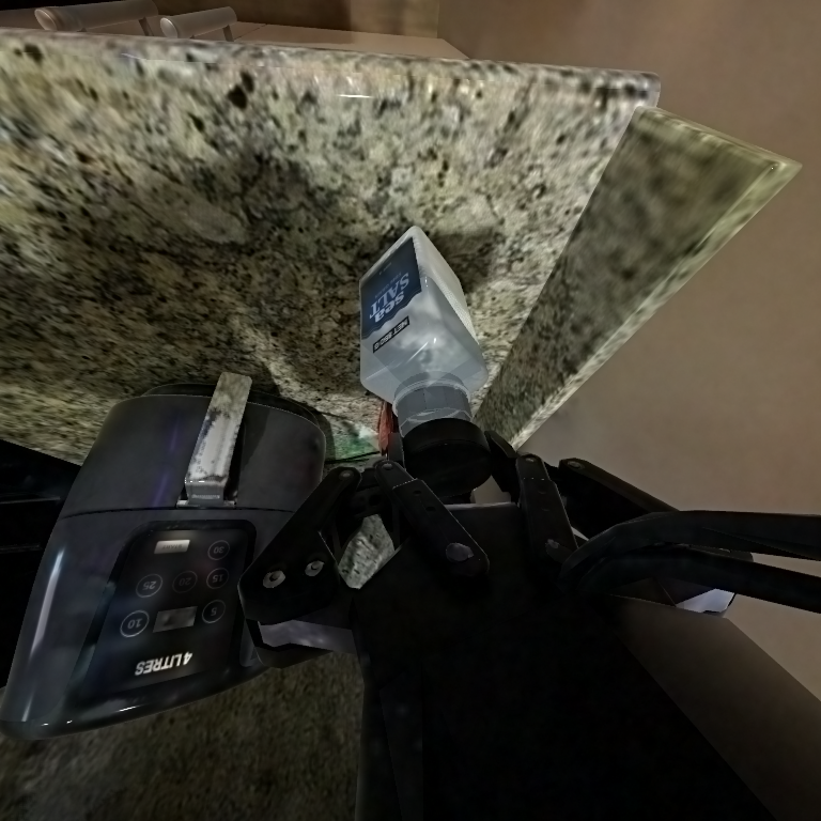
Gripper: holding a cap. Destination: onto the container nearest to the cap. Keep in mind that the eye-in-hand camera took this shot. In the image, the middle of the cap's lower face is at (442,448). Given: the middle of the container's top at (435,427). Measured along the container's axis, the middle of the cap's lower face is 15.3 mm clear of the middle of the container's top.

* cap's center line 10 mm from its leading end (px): (445,461)
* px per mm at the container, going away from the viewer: 0.7
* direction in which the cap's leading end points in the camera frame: [-0.06, -0.68, 0.73]
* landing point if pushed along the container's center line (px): (438,426)
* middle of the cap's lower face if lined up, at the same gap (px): (439,448)
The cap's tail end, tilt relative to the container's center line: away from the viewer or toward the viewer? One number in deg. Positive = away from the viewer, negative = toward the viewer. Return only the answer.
-16
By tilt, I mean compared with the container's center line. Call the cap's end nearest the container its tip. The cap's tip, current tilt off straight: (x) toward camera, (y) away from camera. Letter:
y
